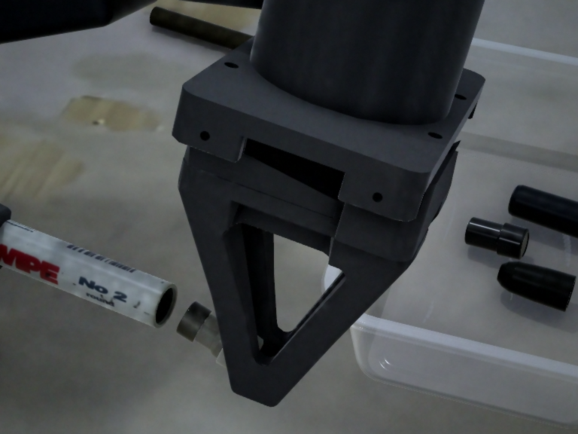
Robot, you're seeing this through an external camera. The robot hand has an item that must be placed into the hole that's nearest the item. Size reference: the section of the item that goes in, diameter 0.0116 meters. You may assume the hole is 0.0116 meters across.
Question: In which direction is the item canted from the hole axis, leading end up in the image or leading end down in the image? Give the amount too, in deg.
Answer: up, 9.9°
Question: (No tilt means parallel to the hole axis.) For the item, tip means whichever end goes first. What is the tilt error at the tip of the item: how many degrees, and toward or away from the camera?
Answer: 13.6° toward the camera
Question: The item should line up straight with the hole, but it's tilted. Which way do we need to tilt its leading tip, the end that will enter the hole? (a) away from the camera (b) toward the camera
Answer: a
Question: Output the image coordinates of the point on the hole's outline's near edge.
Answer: (159, 303)
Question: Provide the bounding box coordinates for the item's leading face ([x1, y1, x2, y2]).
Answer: [175, 300, 195, 332]
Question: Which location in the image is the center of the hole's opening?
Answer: (165, 306)
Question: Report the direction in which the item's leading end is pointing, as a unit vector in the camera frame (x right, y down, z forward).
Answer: [-0.85, -0.51, 0.09]
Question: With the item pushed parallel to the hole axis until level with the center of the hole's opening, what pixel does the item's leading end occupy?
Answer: (168, 309)
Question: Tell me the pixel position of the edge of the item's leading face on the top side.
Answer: (195, 300)
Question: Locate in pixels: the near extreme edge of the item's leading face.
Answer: (182, 316)
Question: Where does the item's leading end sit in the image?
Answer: (185, 316)
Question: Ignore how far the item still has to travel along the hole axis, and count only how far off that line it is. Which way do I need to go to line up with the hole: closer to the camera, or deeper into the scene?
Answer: Closer to the camera.
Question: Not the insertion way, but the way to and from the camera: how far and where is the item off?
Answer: 3.1 mm too far from the camera
